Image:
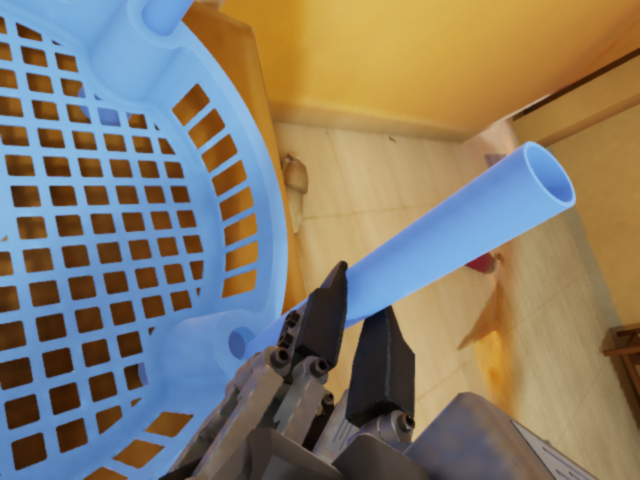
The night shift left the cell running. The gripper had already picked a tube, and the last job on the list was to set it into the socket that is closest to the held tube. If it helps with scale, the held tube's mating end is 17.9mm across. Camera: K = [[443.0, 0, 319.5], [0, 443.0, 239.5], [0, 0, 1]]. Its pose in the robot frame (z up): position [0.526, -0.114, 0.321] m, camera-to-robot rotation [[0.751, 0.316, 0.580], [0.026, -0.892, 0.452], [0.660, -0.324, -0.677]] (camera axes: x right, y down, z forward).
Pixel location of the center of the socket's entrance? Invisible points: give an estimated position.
[243, 343]

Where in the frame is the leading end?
[258, 354]

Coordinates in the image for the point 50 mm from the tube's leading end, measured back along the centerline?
[302, 327]

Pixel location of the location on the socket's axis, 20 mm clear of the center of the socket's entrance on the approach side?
[263, 337]

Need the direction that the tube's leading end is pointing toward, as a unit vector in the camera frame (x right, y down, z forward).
[-0.53, 0.45, 0.72]

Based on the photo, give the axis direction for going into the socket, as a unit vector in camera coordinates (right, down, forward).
[-0.66, 0.32, 0.68]

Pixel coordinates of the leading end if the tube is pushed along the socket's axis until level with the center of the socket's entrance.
[255, 355]

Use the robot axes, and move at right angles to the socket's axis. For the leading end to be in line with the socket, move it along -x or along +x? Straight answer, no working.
-x

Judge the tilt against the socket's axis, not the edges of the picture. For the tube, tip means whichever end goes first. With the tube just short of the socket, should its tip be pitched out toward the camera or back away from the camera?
Out toward the camera

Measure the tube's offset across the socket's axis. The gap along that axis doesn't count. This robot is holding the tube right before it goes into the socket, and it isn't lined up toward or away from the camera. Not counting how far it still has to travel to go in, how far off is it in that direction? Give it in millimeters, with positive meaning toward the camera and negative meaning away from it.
-6.5 mm

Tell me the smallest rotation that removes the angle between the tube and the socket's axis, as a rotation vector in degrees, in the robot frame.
[5, 9, 0]

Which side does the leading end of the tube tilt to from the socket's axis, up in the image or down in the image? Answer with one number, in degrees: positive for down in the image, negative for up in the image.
9
